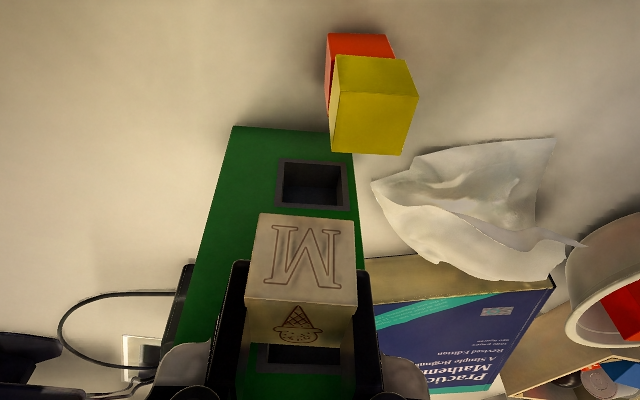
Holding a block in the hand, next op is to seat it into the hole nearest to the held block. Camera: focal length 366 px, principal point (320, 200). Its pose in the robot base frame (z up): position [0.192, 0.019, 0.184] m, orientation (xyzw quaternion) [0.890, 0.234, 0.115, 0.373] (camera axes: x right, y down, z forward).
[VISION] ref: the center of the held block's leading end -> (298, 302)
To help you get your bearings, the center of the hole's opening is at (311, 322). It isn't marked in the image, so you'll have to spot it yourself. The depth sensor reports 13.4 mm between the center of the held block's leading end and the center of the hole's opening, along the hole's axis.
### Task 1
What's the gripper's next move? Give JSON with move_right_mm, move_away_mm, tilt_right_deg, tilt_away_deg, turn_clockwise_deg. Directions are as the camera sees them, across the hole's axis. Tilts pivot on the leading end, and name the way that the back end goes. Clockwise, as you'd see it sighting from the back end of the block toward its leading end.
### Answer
{"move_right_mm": 5.6, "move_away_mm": 0.2, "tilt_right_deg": 0, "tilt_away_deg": 2, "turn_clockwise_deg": -2}
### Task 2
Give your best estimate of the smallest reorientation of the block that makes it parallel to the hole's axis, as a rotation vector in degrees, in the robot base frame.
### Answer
[-2, -1, 0]
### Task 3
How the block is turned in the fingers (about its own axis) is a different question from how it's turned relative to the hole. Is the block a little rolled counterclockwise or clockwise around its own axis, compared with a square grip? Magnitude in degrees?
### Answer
0 deg
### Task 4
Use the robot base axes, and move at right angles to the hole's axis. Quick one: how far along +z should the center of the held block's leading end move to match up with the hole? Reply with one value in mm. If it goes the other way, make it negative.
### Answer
0.6
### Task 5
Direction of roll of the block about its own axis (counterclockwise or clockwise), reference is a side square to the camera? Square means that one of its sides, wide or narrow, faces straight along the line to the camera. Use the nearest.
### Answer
counterclockwise
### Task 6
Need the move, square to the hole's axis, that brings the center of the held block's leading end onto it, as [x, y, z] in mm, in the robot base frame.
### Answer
[5.1, 2.3, 0.6]
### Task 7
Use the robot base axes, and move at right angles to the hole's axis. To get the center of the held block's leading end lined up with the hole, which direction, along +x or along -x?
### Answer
+x
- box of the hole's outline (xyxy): [265, 284, 355, 365]
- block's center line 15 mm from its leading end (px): (301, 280)
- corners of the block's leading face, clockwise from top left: (260, 263), (340, 269), (341, 348), (247, 342)
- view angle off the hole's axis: 26 deg
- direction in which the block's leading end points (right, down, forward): [-0.10, 0.67, 0.73]
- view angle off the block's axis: 27 deg
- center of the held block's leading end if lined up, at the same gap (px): (314, 304)
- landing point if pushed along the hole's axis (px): (296, 320)
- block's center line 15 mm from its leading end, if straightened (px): (300, 279)
